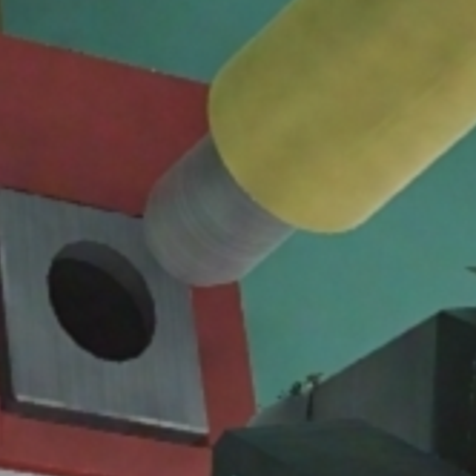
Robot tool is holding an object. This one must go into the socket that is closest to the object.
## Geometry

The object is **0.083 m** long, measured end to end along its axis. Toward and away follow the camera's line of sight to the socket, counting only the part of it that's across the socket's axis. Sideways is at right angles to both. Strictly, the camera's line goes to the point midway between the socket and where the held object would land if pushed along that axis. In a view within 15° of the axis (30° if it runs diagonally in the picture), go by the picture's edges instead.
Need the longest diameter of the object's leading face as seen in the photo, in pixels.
117 px
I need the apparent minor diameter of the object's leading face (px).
81 px
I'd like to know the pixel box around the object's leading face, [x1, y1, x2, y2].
[138, 189, 236, 291]
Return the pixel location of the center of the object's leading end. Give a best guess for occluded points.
(187, 240)
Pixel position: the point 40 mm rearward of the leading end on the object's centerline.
(397, 48)
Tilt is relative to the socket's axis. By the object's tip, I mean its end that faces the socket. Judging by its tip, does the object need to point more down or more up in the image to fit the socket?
up
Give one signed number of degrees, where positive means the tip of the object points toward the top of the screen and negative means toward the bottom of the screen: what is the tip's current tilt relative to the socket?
-5
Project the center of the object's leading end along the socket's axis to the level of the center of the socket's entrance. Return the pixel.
(116, 291)
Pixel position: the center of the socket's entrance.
(102, 301)
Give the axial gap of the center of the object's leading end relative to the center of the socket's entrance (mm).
14 mm
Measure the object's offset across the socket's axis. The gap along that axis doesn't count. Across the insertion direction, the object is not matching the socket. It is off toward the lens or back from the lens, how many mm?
Back from the lens, 3 mm.
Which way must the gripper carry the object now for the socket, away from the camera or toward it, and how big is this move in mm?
Toward the camera, 3 mm.
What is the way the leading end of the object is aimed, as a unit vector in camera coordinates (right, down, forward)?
[-0.56, 0.50, 0.66]
